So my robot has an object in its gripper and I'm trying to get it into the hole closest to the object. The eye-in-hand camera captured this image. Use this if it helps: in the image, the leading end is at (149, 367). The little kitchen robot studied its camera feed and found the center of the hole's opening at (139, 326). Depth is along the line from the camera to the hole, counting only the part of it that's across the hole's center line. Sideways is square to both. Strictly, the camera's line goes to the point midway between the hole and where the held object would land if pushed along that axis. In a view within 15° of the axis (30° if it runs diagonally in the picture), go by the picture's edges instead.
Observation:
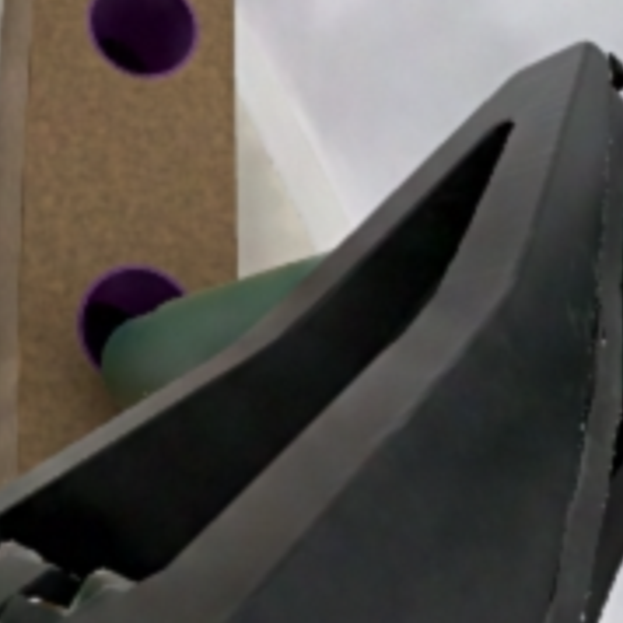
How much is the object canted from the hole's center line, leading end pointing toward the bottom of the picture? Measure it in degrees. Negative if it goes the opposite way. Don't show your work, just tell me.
-6
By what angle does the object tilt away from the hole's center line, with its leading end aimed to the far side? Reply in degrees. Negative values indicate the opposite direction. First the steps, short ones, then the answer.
Leading end at (149, 367)
20 mm back along its center line: (193, 359)
If it were straight, that would be at (184, 350)
The difference has a component of 3.4 px to the far side
At about 5.79 px/mm, that's 3.4 / 5.79 = 0.6 mm
Its rear end leans asin(0.6 / 20) = 2° that way, so its leading end points to the near side
Final answer: -2
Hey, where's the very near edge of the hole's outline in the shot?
(90, 354)
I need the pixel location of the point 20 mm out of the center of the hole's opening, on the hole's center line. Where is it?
(171, 305)
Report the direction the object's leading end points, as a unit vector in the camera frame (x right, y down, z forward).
[-0.53, 0.19, 0.83]
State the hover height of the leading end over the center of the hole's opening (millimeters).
3.4 mm
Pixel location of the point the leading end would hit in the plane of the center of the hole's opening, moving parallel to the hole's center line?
(144, 370)
